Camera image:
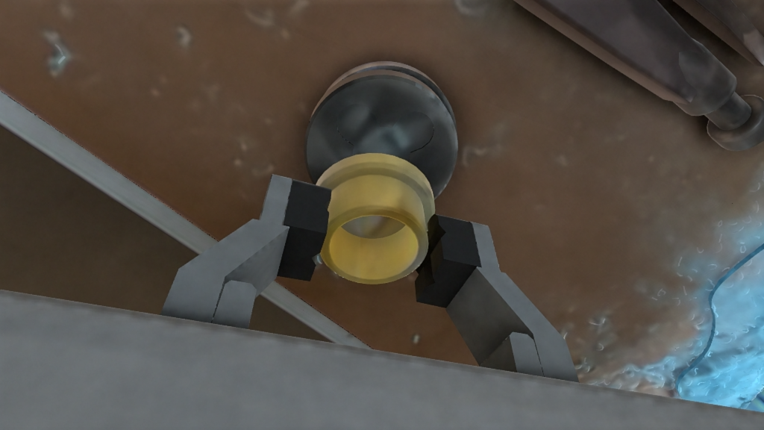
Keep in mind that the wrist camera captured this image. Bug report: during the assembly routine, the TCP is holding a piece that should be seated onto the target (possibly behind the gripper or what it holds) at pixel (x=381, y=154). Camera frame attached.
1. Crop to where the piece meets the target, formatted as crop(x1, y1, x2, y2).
crop(270, 30, 560, 320)
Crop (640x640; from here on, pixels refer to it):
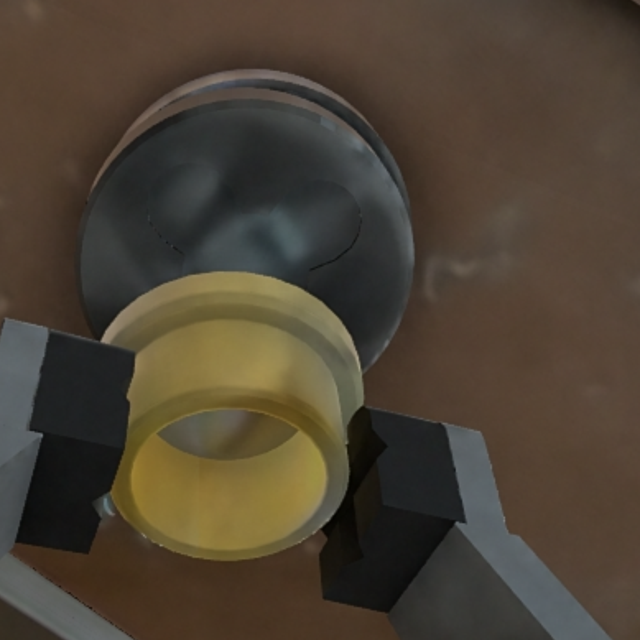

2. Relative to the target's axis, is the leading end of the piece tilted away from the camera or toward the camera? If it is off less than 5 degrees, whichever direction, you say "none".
Toward

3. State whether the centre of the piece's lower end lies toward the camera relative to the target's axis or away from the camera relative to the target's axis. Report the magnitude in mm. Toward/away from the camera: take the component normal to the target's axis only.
Away, 5 mm

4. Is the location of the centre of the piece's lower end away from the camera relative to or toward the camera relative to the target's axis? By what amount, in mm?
Away, 5 mm
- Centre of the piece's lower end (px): (226, 385)
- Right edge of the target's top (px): (416, 258)
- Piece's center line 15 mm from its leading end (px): (228, 467)
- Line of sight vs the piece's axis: 39 degrees
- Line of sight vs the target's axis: 20 degrees
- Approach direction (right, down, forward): [-0.05, -0.46, 0.89]
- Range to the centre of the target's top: 14.7 cm
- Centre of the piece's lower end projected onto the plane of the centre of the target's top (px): (221, 311)
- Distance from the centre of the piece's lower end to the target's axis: 7 mm
